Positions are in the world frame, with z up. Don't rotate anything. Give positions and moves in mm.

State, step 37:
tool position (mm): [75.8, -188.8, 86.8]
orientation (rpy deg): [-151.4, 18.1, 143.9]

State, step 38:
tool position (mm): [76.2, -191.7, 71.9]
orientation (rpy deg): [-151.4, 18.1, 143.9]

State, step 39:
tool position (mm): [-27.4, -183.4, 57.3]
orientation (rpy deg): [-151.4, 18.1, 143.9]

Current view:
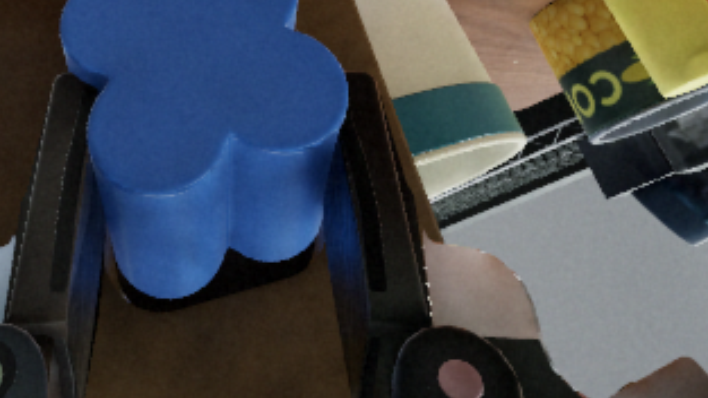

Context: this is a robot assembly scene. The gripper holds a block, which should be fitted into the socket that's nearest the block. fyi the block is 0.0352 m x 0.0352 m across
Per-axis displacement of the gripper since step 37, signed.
[-103.2, 5.4, -29.5]

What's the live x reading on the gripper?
-27.4
